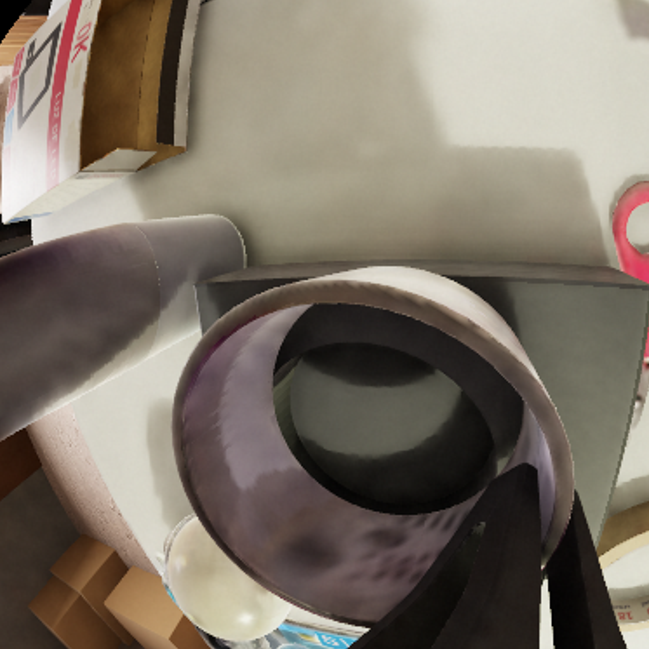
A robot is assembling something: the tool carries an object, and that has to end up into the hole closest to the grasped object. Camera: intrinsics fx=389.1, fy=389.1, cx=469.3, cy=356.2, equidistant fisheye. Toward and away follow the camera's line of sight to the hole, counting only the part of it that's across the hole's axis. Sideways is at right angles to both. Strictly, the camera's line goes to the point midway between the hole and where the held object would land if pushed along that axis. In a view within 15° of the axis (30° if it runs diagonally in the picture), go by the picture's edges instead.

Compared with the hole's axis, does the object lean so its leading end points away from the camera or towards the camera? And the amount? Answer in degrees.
away, 5.2°

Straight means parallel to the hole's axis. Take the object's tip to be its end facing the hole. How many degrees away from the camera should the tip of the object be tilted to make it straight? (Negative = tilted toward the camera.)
-5.2°

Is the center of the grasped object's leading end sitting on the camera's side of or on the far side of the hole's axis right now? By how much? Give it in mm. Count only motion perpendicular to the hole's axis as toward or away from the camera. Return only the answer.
camera's side, 24.2 mm

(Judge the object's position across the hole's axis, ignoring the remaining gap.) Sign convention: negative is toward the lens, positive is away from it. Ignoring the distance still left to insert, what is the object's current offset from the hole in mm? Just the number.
-24.2

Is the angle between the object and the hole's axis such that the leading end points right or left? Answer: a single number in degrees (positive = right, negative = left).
-1.2

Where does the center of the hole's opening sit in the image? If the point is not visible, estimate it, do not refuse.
(368, 463)

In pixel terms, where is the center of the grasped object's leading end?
(391, 411)

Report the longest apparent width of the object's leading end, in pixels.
277 px

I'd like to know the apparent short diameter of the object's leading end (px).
251 px

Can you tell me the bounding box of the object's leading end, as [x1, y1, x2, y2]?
[263, 266, 535, 522]

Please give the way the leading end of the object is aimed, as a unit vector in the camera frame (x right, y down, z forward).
[-0.01, -0.28, 0.96]

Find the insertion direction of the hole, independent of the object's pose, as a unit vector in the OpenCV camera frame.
[0.05, -0.35, 0.94]

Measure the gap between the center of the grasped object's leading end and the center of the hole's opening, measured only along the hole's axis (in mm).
4.5 mm

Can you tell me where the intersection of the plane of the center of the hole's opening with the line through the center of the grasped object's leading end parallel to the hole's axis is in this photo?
(395, 404)

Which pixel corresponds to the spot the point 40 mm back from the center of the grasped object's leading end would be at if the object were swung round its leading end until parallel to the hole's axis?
(346, 509)
